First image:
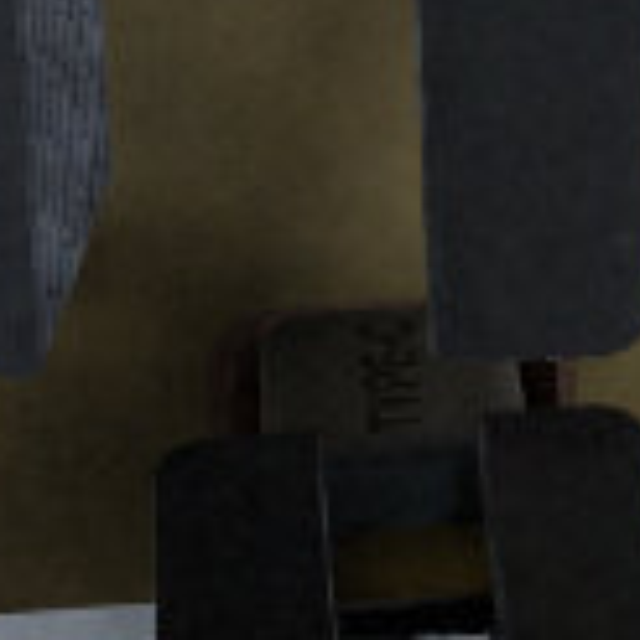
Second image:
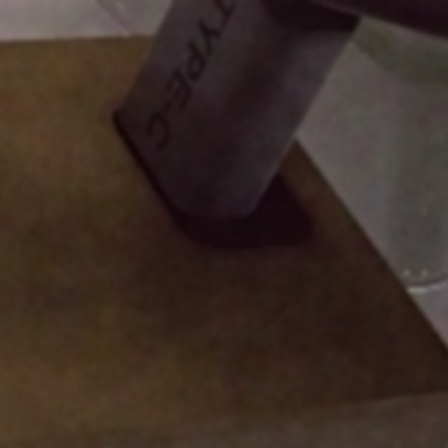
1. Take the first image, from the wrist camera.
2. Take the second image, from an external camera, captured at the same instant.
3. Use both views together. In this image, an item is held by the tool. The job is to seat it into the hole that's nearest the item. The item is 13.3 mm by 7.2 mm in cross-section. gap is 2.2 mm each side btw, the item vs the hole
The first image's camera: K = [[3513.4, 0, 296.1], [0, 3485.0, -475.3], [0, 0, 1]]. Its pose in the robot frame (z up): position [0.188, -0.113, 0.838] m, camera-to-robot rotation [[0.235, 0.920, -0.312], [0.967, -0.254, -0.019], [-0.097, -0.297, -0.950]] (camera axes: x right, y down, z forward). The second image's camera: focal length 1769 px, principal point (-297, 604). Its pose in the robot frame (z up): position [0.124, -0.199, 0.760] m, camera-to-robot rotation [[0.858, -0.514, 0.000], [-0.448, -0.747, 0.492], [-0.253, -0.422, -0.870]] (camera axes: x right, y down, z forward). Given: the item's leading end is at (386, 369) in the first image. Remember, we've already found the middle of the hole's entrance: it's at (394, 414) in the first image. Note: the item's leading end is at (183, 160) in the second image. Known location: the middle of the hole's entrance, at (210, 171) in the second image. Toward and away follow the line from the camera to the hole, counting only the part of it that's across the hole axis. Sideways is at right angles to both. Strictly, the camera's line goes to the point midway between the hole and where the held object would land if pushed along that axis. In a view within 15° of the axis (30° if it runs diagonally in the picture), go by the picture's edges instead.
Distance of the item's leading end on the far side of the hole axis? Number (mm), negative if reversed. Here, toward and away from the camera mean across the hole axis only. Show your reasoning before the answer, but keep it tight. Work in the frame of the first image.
The first image: leading end at (386, 369), hole at (394, 414)
The second image: leading end at (183, 160), hole at (210, 171)
Let g be the gap along the axis, d the offset away from the first image's camera, and s the offset to the right in the first image
s ≈ -0.2 mm
In the first image it looks -2.4 mm out along the axis: 0.39 g + 0.92 d = -2.4
In the second image it looks 0.0 mm out along the axis: 0.84 g + 0.38 d + 0.39 s = 0.0
Solving: g = 1.6 mm, d = -3.3 mm
Answer: -3.3

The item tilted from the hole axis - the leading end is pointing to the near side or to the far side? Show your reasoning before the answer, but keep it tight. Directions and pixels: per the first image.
If it were straight, the item would be seen about 22° from end-on
It's seen about 26° from end-on
Its tail end leans 26 - 22 = 4° to the far side, so its leading end points to the near side
Answer: Near side
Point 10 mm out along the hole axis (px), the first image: (404, 492)
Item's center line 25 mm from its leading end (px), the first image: (414, 609)
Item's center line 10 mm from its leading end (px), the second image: (242, 48)
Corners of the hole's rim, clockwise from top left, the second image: (98, 104), (225, 97), (327, 243), (194, 253)
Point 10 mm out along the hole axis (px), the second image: (262, 62)
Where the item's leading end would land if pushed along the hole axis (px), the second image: (176, 176)
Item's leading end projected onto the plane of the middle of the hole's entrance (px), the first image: (385, 358)
